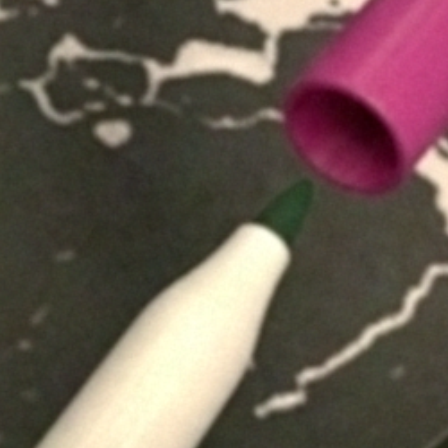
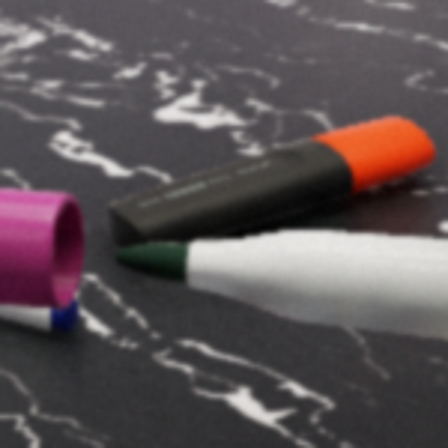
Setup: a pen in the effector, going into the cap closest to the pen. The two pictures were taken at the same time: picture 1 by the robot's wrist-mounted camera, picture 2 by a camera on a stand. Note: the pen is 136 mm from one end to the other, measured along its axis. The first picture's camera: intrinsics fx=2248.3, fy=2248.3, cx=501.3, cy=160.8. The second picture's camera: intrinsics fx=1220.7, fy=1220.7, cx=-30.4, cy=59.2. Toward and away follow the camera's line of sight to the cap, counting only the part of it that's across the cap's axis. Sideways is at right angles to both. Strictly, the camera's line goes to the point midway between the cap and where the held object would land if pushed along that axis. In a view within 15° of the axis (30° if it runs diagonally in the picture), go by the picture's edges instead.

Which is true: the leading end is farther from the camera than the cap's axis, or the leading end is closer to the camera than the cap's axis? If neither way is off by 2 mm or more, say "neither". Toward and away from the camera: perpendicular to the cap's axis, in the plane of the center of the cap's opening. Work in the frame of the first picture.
neither
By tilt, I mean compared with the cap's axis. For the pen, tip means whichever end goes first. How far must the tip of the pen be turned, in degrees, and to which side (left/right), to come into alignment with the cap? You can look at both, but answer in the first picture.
4 degrees, right
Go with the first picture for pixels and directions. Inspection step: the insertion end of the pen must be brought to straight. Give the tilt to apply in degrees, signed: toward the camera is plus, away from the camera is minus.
-2°
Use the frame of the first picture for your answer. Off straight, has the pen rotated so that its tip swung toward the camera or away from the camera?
Toward the camera
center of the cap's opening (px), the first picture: [343, 139]
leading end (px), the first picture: [310, 179]
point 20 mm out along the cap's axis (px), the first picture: [191, 318]
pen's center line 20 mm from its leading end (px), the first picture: [165, 381]
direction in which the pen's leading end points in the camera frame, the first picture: [0.43, -0.67, 0.60]
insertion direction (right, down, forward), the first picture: [0.47, -0.61, 0.64]
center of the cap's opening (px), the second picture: [67, 251]
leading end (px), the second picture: [115, 256]
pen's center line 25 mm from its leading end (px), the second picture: [402, 284]
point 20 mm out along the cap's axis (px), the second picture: [286, 269]
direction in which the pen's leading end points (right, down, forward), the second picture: [-0.95, -0.05, 0.31]
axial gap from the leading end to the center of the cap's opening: 4.6 mm
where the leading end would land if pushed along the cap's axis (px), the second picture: [68, 252]
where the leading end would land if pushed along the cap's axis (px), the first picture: [343, 141]
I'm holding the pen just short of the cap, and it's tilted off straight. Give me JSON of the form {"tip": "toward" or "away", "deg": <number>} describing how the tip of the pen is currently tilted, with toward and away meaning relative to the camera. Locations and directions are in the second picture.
{"tip": "toward", "deg": 4}
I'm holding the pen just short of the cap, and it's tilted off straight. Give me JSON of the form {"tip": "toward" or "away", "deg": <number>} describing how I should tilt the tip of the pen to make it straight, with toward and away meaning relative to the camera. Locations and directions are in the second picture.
{"tip": "away", "deg": 4}
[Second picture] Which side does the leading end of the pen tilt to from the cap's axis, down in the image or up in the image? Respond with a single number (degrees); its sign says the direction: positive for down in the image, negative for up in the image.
-1
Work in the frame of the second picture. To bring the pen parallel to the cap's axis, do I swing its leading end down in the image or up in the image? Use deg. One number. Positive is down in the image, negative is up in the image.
1
